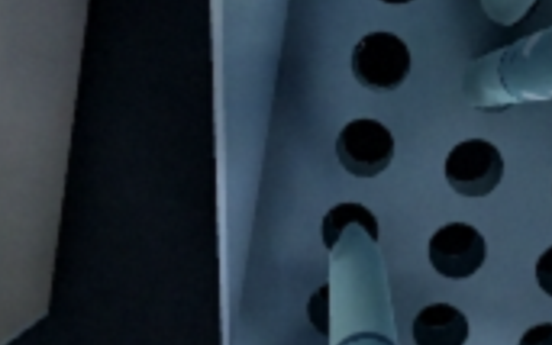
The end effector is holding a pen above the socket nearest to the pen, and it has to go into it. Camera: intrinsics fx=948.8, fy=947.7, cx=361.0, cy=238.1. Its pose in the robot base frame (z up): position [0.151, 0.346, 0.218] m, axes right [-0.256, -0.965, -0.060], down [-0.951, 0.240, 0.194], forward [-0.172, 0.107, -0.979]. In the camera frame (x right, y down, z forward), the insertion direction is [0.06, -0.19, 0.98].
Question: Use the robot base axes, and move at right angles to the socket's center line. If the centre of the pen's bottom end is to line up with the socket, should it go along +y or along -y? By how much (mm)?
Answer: +y, 1 mm

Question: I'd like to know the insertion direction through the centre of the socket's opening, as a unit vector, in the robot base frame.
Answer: [0.00, 0.00, -1.00]

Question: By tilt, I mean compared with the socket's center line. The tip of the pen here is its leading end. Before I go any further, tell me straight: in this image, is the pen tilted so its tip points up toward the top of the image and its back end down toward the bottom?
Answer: Yes

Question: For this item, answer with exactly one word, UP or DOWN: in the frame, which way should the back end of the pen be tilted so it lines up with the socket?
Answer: UP

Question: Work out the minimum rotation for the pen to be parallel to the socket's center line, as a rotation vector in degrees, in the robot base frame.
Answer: [-2, 15, 0]

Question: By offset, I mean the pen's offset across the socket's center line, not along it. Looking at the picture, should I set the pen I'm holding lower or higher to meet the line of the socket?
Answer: lower

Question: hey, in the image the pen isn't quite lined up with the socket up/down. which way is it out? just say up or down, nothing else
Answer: up

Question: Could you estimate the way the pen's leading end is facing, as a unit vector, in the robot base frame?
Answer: [0.25, 0.04, -0.97]

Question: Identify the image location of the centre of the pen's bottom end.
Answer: x=353, y=226

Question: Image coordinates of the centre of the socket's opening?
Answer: x=349, y=231

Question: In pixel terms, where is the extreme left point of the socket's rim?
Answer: x=320, y=230

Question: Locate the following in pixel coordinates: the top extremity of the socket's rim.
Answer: x=349, y=202

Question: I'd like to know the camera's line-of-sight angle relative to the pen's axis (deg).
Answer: 24°

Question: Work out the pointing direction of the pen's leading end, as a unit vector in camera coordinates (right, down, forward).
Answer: [-0.04, -0.42, 0.91]

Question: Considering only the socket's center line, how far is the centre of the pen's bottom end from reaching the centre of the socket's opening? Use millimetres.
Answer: Unclear when looking along the axis: probably 1 to 21 mm. A side view would settle it.

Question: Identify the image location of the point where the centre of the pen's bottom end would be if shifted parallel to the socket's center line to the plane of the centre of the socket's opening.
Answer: x=354, y=221

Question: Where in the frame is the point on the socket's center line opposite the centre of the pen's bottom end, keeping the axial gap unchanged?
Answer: x=347, y=235

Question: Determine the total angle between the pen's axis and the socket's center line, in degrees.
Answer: 15°
